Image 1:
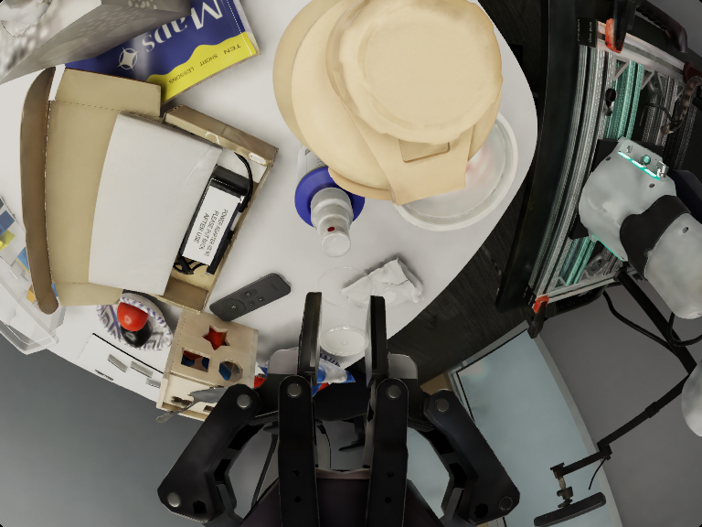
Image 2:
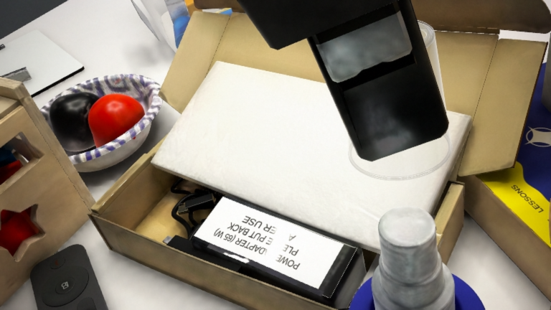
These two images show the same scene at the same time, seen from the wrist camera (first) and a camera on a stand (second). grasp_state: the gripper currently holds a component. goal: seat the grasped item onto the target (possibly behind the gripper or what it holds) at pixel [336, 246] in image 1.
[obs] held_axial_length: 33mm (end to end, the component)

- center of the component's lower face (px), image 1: (344, 287)
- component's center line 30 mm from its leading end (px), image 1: (344, 337)
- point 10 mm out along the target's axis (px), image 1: (337, 257)
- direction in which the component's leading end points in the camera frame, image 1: [-0.01, -0.64, 0.77]
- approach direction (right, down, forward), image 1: [-0.12, -0.65, 0.75]
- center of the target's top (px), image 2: (406, 225)
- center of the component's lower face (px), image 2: (399, 149)
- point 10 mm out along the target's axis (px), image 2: (404, 203)
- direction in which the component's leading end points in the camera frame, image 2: [0.20, 0.81, 0.55]
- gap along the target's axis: 0.0329 m
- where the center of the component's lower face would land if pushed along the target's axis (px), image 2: (406, 229)
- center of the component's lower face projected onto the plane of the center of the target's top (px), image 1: (338, 246)

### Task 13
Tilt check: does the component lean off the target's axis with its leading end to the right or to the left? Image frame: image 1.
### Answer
right

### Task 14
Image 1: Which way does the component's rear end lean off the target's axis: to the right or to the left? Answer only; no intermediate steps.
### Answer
left

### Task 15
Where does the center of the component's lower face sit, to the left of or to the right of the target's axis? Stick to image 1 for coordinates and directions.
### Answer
right

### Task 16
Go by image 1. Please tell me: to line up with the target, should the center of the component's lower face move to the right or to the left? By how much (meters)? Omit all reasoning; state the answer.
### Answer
left, 0.0016 m

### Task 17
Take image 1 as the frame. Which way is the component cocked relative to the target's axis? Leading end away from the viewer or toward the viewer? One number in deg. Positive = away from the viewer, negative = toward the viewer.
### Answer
+2

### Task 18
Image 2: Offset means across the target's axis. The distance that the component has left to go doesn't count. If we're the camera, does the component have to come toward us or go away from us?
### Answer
away from us
